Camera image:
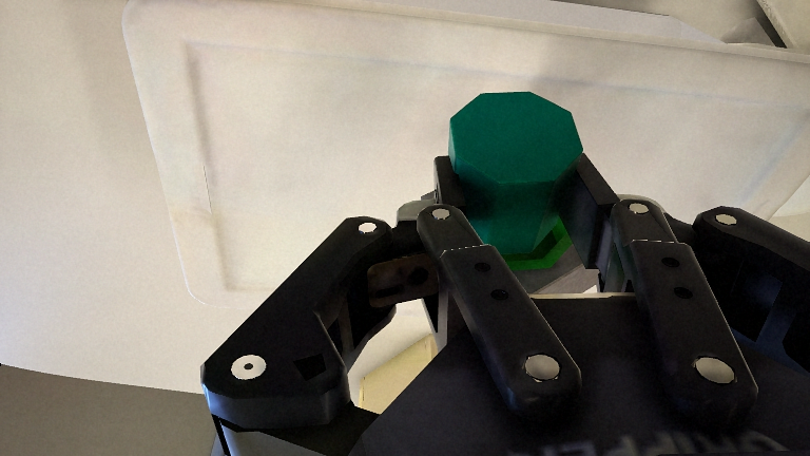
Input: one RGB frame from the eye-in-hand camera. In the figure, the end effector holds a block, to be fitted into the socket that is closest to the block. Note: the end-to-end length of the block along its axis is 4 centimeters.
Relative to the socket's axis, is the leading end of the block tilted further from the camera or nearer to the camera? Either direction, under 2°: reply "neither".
Further
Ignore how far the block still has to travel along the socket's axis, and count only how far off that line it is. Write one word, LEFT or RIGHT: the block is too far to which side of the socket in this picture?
LEFT
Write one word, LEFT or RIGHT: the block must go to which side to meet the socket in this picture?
RIGHT
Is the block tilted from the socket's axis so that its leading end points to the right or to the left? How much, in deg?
4° left
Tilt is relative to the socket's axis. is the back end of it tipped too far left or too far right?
right
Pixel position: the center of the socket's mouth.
x=507, y=221
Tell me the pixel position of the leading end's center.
x=499, y=210
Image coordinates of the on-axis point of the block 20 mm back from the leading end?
x=506, y=175
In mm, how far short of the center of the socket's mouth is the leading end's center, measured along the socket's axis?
5 mm
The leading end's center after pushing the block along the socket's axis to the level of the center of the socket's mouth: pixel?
x=498, y=220
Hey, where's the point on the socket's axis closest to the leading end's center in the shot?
x=508, y=211
